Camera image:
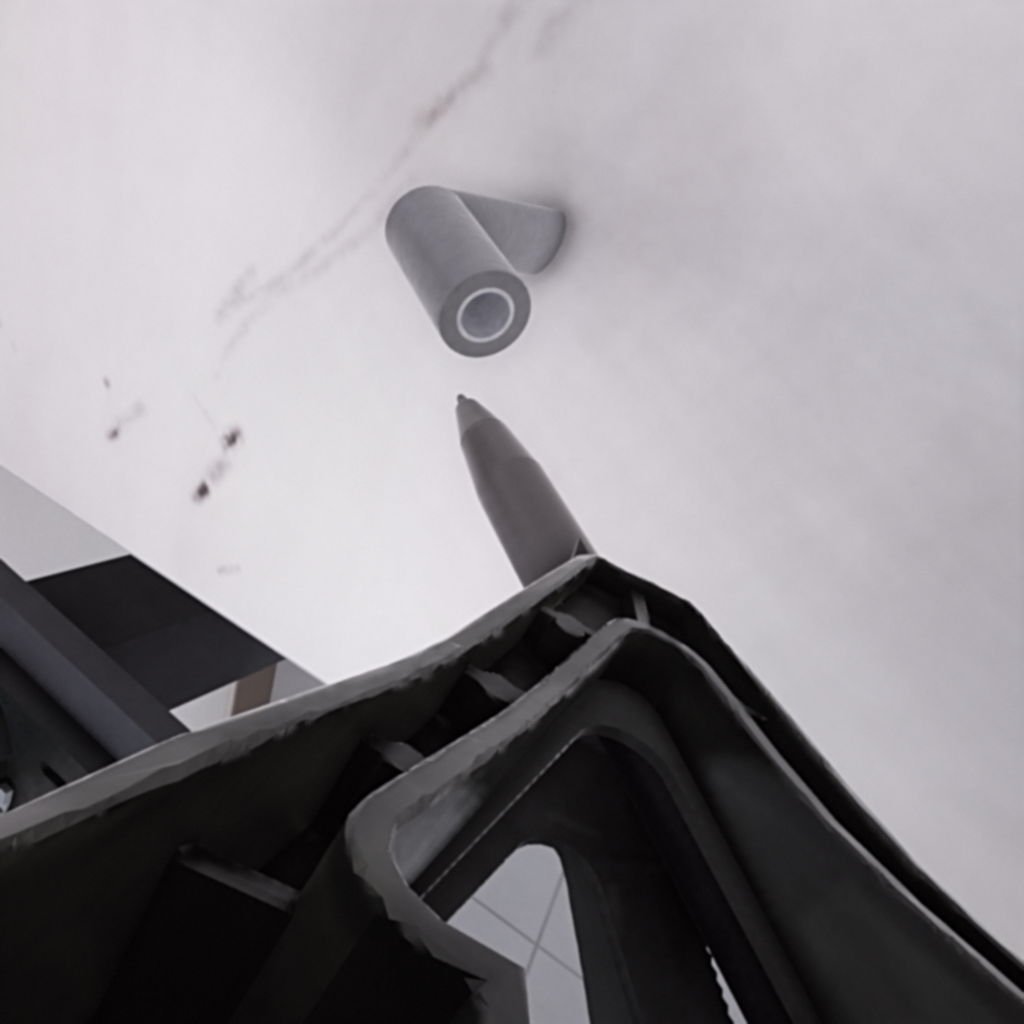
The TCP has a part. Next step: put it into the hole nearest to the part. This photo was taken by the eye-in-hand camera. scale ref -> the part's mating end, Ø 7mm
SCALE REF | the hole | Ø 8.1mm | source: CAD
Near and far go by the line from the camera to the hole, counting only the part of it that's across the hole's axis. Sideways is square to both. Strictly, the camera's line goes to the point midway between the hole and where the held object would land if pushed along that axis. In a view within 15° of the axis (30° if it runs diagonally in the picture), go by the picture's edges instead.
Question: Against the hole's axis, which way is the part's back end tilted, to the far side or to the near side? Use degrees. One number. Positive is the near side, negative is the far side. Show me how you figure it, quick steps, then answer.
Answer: Leading end at [459, 395]
30 mm back along its center line: [534, 526]
If it were straight, that would be at [538, 535]
The difference has a component of 9.8 px to the near side
At about 5.37 px/mm, that's 9.8 / 5.37 = 1.8 mm
Its back end leans asin(1.8 / 30) = 3° that way, so its leading end points to the far side
Final answer: +3
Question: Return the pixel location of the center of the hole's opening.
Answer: [485, 315]
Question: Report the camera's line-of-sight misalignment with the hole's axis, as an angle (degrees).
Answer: 37°
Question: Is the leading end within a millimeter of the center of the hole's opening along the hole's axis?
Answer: No
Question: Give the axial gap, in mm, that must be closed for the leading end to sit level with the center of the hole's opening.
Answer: 15.7 mm
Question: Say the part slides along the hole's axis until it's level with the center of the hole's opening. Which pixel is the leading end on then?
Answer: [427, 339]
